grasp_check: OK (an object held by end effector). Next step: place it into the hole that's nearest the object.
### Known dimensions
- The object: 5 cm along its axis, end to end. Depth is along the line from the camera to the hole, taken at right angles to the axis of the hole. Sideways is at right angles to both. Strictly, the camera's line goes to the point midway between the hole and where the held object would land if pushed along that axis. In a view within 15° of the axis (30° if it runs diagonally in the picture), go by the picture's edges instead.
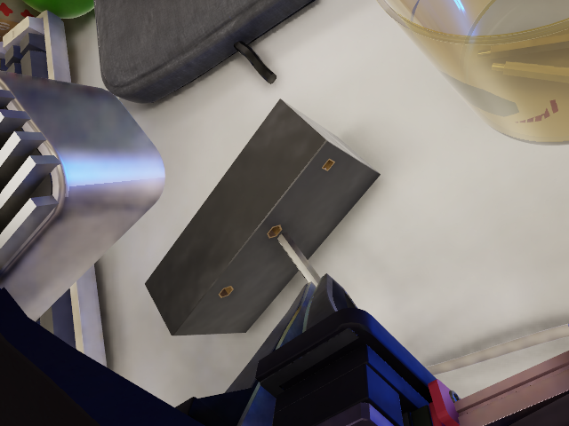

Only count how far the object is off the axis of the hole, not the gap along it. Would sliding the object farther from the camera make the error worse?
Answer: Yes
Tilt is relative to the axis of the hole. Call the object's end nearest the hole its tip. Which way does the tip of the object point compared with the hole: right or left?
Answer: Right
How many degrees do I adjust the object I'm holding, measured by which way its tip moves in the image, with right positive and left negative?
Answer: -3°
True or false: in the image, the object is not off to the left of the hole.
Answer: True
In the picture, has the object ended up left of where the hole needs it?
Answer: No
